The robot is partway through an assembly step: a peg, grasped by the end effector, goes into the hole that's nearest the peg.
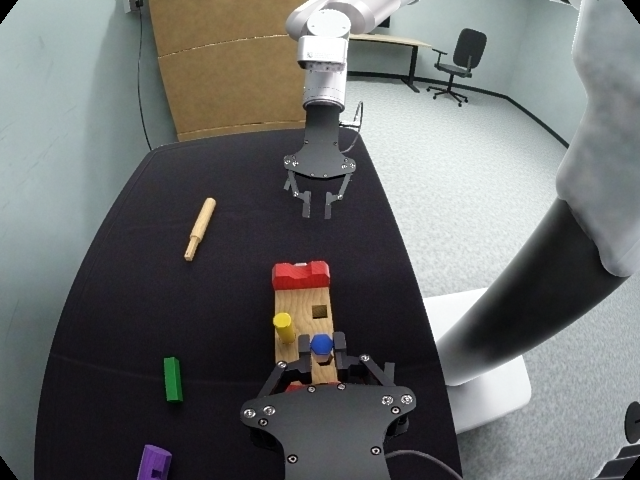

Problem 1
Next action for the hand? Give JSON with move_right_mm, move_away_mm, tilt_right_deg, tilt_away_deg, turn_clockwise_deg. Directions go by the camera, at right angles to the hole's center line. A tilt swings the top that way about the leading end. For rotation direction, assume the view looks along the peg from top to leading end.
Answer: {"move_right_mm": 2.9, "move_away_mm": 2.0, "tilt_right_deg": -1, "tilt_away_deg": 9, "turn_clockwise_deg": 0}
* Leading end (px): (321,354)
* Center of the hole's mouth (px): (324,358)
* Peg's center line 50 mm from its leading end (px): (321,345)
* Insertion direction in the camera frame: [0.00, 0.65, 0.76]
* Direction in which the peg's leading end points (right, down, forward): [0.00, 0.53, 0.85]
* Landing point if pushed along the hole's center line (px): (320,359)
